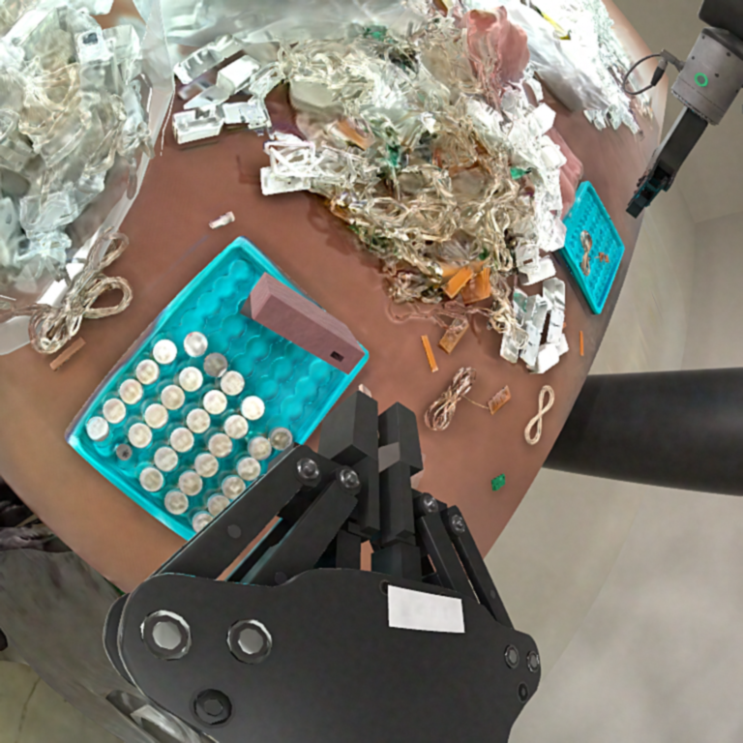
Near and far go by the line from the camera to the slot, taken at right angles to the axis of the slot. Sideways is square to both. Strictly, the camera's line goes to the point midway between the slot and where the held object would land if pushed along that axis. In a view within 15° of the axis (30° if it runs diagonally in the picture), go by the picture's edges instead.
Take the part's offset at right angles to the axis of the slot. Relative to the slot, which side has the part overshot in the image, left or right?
Right
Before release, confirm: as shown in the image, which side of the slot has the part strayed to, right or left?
Right
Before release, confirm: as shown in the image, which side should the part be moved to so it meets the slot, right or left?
Left
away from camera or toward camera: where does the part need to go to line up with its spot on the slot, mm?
toward camera, 3 mm
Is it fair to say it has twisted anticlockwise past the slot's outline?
No
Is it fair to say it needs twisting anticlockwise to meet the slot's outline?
Yes
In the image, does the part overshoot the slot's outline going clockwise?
Yes.
